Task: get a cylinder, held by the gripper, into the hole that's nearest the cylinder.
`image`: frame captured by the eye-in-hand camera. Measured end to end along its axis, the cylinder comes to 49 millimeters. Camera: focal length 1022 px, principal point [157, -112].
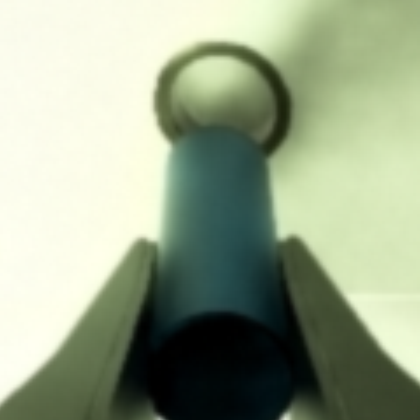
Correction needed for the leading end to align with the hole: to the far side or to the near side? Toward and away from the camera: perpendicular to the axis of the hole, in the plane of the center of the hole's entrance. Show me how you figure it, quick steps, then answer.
Leading end at [216, 172], hole at [222, 107]
Gap along the axis ≈ 6.4 mm
Pushed straight in, it lands at [222, 153]
Its miss has a component of 43.4 px to the far side
Scale that way ≈ 5.77 px/mm
Offset = 43.4 / 5.77 = 7.5 mm
Final answer: near side
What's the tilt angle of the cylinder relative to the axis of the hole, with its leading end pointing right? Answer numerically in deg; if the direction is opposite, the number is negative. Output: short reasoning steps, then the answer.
Leading end at [216, 172]
30 mm back along its center line: [218, 282]
If it were straight, that would be at [181, 286]
The difference has a component of 33.8 px right
At about 8.14 px/mm, that's 33.8 / 8.14 = 4.2 mm
Its tail end leans asin(4.2 / 30) = 8° that way, so its leading end points left
Final answer: -8
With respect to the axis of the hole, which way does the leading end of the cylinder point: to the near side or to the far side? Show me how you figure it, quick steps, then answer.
Leading end at [216, 172]
30 mm back along its center line: [218, 282]
If it were straight, that would be at [181, 286]
The difference has a component of 15.6 px to the near side
At about 7.02 px/mm, that's 15.6 / 7.02 = 2.2 mm
Its tail end leans asin(2.2 / 30) = 4° that way, so its leading end points to the far side
Final answer: far side
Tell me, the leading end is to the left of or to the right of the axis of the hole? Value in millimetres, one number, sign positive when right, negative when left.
2.3
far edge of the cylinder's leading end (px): [202, 219]
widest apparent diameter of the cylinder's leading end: 105 px
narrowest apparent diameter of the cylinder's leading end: 97 px
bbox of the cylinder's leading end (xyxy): [164, 123, 269, 221]
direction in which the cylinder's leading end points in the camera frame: [0.05, -0.18, 0.98]
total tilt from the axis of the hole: 9°
